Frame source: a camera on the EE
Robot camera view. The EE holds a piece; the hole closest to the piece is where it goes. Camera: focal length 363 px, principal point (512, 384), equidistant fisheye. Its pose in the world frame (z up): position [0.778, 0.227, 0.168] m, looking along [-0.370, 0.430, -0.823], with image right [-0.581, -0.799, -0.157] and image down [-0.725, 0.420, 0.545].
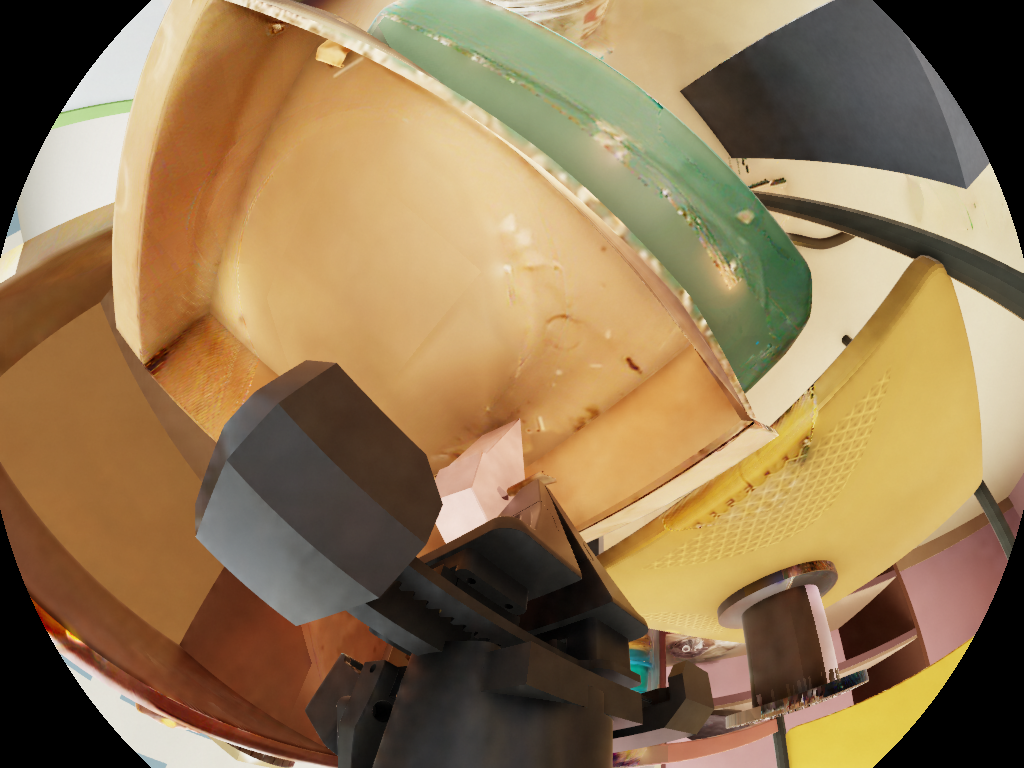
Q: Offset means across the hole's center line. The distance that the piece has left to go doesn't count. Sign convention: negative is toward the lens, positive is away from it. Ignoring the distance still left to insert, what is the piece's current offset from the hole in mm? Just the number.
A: 2.7
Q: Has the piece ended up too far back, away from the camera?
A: Yes
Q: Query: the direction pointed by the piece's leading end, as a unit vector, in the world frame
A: [0.15, 0.98, 0.15]
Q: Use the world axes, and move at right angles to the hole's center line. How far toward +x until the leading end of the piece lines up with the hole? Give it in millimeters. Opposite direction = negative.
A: 1.8
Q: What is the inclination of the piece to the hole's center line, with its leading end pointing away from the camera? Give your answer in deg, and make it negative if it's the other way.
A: -12
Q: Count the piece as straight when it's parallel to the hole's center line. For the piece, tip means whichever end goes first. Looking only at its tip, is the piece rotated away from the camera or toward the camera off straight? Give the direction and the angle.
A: Toward the camera, 12°
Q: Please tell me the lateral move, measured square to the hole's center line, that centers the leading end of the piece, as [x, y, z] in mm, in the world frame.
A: [1.8, 0.0, 2.0]
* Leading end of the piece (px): (507, 492)
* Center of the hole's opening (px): (502, 494)
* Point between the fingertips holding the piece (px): (537, 487)
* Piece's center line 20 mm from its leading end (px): (546, 479)
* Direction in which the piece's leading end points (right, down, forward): [-0.89, 0.39, 0.24]
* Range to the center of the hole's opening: 17.1 cm
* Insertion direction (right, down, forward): [-0.80, 0.42, 0.43]
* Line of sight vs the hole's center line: 56 degrees
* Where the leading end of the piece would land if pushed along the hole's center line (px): (505, 493)
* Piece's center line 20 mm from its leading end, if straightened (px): (543, 479)
